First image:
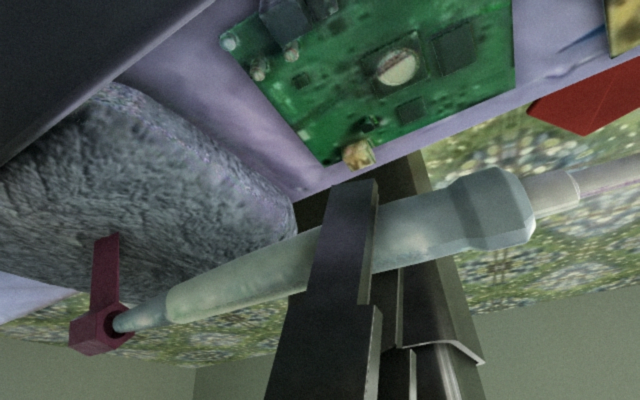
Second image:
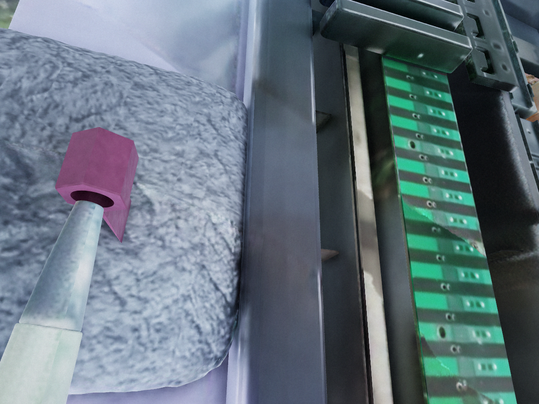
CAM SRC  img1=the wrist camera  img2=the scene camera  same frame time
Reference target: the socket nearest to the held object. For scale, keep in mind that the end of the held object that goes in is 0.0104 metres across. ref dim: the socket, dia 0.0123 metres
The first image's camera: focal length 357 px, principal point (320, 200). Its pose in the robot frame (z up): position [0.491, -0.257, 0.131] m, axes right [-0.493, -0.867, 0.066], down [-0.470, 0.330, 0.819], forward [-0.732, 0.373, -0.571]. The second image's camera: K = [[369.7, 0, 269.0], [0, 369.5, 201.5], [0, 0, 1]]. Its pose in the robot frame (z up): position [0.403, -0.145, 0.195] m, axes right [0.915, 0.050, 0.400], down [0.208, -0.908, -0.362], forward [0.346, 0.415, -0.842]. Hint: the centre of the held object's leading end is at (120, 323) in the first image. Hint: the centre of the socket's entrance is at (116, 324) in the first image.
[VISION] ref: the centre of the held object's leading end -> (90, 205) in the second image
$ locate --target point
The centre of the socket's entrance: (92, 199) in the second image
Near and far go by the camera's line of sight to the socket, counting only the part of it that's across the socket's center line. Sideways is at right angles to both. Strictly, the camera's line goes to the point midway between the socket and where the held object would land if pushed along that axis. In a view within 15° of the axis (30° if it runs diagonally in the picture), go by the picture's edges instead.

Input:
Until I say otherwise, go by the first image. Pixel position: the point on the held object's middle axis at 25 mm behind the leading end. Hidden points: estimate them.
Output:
(162, 310)
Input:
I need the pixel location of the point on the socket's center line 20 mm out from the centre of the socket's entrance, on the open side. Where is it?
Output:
(147, 314)
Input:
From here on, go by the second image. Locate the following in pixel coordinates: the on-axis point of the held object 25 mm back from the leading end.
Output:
(60, 287)
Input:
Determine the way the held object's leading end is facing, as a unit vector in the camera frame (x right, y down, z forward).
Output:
[0.13, -0.90, 0.41]
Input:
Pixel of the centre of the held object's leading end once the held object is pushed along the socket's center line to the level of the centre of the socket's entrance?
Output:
(92, 199)
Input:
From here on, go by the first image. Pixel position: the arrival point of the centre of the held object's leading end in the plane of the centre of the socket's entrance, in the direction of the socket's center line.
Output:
(117, 324)
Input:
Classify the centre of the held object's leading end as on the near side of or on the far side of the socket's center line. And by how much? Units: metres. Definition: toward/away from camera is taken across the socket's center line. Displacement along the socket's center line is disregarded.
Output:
0.0001 m to the far side
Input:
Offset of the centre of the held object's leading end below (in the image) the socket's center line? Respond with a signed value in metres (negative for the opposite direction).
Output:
0.0002
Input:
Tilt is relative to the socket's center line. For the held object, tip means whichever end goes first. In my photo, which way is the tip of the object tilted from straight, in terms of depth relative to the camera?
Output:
Toward the camera
